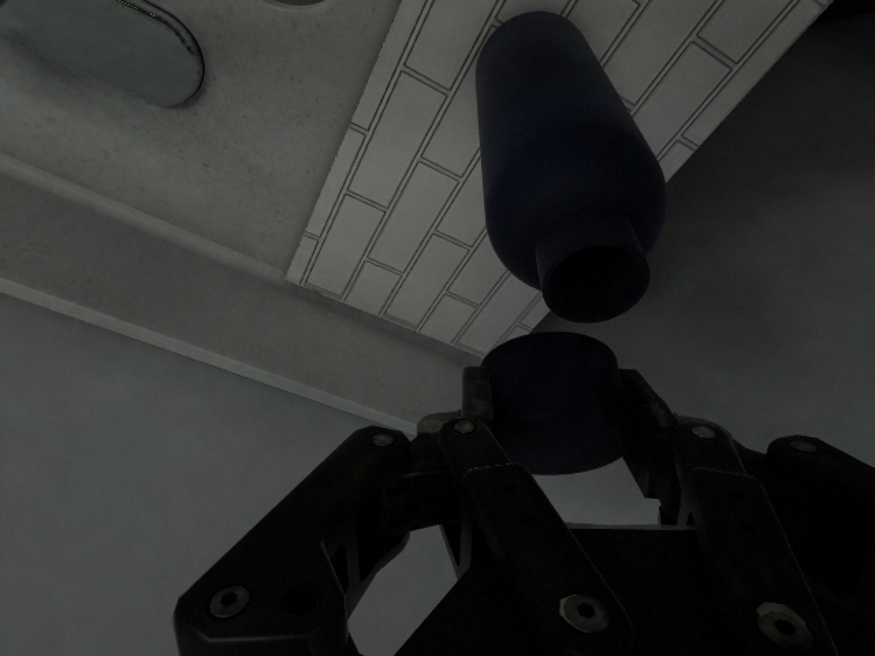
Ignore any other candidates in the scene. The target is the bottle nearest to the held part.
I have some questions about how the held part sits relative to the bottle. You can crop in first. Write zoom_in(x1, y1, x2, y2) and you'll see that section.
zoom_in(310, 120, 720, 530)
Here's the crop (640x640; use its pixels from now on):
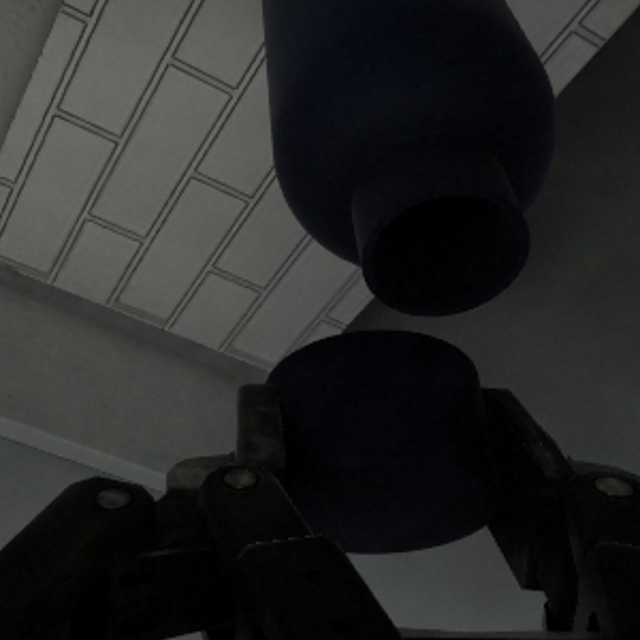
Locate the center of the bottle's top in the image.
(444, 256)
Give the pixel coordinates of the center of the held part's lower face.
(368, 387)
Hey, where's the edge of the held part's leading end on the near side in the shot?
(348, 329)
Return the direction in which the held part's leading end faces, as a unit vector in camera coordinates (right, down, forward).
[0.03, -0.81, 0.58]
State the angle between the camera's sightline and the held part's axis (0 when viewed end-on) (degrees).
59°
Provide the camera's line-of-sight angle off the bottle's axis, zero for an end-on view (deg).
41°
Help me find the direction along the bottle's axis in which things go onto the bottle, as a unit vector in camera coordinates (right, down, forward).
[0.02, -0.69, 0.73]
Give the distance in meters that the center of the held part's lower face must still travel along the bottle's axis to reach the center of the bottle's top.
0.0316 m
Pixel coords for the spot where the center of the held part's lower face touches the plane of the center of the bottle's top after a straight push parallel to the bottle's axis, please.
(351, 285)
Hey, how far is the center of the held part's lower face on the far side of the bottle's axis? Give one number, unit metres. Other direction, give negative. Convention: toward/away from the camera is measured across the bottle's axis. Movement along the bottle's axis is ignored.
0.0021
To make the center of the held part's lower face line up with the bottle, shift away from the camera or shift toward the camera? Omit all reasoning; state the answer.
Toward
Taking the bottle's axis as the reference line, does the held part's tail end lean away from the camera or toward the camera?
Away
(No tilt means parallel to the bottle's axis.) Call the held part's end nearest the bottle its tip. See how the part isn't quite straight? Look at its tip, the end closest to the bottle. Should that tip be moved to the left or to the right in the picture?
Left
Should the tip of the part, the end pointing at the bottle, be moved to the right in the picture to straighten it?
No
